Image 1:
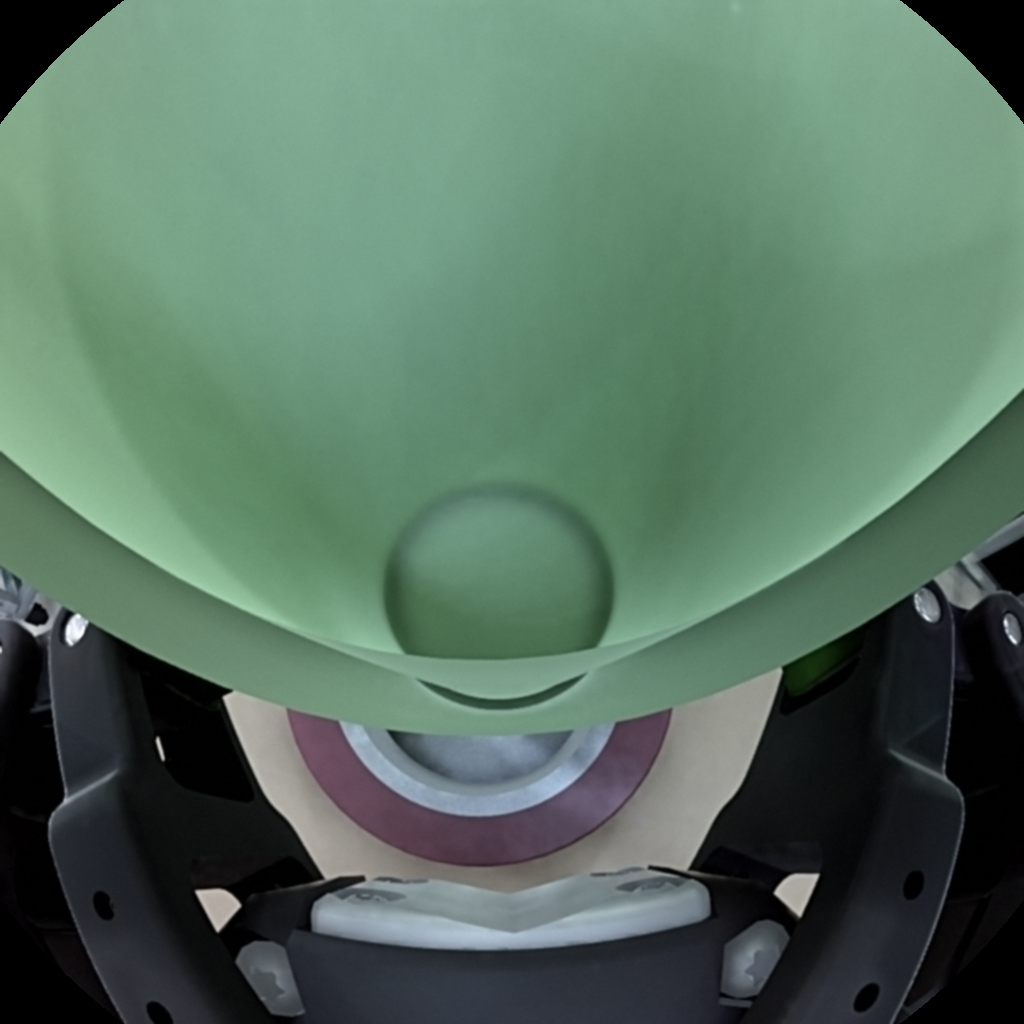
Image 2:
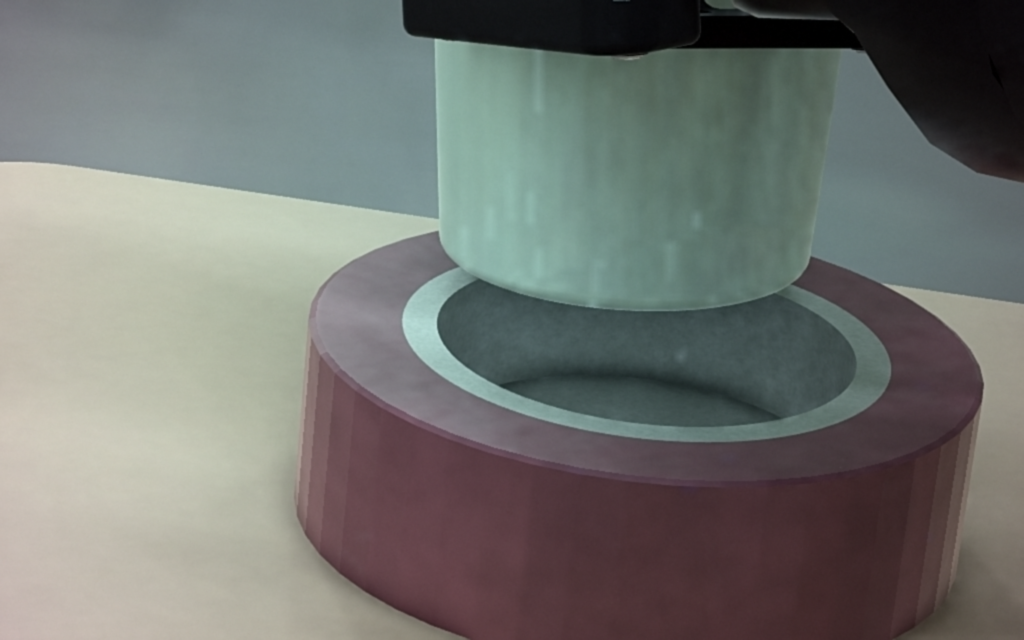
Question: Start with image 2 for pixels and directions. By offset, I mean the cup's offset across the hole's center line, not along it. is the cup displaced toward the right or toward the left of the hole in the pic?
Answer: toward the left
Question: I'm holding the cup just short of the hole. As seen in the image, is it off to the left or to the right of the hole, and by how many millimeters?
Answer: To the left, 6 mm
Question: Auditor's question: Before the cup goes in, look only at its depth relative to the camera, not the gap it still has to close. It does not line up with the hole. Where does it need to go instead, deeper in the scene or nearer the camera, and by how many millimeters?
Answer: Nearer the camera, 21 mm
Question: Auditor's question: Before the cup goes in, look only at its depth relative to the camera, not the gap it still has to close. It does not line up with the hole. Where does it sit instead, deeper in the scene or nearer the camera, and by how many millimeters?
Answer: Deeper in the scene, 21 mm
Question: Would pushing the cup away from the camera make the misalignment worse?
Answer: Yes
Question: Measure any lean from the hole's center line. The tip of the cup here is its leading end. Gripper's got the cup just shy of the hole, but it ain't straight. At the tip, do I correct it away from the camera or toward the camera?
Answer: Away
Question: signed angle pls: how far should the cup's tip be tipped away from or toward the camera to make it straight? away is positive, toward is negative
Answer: +3°
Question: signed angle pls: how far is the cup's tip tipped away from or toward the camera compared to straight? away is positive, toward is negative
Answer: -3°
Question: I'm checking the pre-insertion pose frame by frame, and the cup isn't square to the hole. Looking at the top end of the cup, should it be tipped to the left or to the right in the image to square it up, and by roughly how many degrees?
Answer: To the right, about 3°
